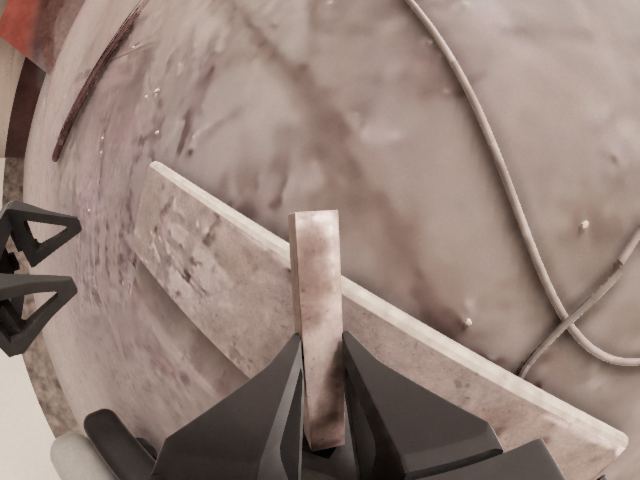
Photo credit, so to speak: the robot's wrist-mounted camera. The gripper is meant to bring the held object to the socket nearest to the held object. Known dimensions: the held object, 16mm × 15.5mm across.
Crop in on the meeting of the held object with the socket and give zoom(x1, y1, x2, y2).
zoom(260, 310, 420, 470)
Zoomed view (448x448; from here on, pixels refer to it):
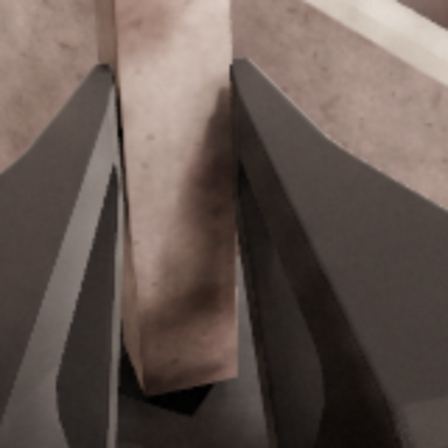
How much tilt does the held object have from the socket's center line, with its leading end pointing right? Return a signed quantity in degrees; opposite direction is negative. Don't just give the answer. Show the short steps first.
Leading end at (179, 360)
50 mm back along its center line: (165, 115)
If it were straight, that would be at (172, 116)
The difference has a component of 7.8 px left
At about 6.84 px/mm, that's 7.8 / 6.84 = 1.1 mm
Its tail end leans asin(1.1 / 50) = 1° that way, so its leading end points right
So: +1
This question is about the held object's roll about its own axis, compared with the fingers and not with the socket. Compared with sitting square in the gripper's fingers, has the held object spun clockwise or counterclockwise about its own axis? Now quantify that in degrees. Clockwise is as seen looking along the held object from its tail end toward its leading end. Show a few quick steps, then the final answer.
Across its leading end, its midline runs from (133, 370) to (223, 350)
Square in the fingers, that would run from (132, 362) to (225, 358)
So it's rolled about 15° counterclockwise
So: Counterclockwise, 15°
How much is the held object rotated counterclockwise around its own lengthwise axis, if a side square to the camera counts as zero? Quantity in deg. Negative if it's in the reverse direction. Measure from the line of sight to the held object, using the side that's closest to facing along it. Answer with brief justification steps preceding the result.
Across its leading end, its midline runs from (133, 370) to (223, 350)
Square to the camera, that would run from (132, 362) to (225, 357)
So it's rolled about 14° counterclockwise
So: +14
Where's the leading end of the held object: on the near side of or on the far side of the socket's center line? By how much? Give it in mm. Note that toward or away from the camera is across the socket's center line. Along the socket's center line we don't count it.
Far side, 1.0 mm
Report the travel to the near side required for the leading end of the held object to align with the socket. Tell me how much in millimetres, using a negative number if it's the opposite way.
+1.0
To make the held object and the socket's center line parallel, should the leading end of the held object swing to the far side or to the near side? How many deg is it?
0°
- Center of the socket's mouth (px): (166, 372)
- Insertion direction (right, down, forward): [0.02, 1.00, 0.06]
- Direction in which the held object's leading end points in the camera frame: [0.05, 1.00, 0.06]
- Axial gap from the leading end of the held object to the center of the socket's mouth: 1.9 mm
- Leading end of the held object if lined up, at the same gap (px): (166, 365)
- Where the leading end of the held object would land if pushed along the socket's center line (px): (179, 368)
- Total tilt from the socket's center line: 1°
